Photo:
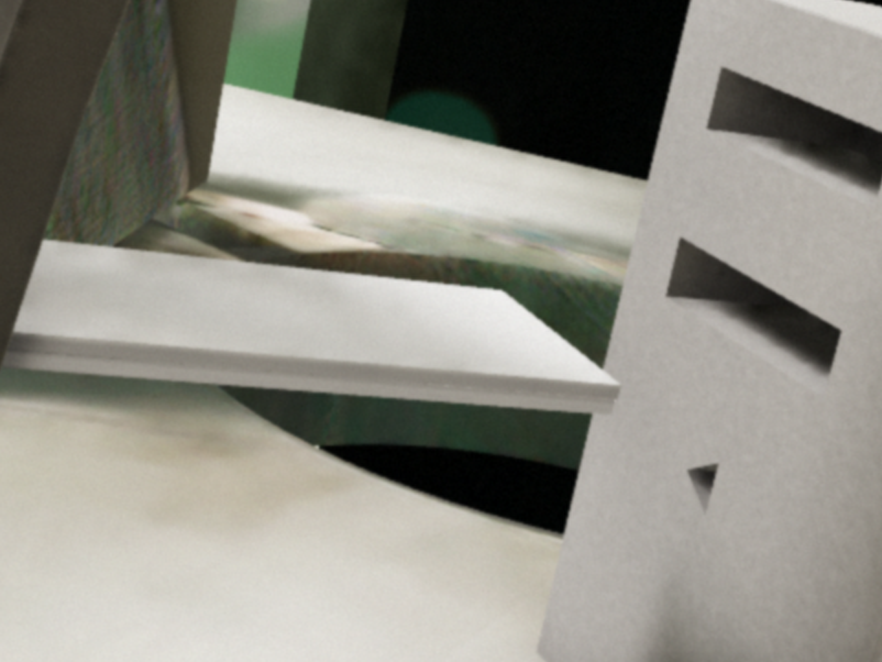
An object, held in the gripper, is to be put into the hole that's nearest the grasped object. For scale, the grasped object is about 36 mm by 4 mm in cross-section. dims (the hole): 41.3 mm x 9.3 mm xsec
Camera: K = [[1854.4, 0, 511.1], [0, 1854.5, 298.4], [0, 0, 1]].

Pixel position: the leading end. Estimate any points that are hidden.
[554, 349]
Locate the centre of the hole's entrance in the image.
[747, 312]
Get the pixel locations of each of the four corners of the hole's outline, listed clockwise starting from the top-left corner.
[680, 236], [841, 330], [823, 397], [665, 296]
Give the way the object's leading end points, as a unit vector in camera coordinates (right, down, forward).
[0.88, 0.10, 0.47]
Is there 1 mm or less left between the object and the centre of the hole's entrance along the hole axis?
no
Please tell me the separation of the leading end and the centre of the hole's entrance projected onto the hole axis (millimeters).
29 mm
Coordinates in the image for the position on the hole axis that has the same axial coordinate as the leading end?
[566, 297]
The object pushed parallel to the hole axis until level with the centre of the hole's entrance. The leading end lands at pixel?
[734, 360]
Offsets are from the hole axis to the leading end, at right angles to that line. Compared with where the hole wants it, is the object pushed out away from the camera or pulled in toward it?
Pushed out
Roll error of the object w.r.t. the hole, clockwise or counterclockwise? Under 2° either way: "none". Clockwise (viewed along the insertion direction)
none
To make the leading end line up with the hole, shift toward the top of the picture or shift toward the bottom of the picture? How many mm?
up, 7 mm
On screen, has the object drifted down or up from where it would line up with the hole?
Down
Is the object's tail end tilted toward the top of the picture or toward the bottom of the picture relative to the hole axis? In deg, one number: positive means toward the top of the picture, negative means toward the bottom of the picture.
+1
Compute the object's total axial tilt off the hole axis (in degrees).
1°
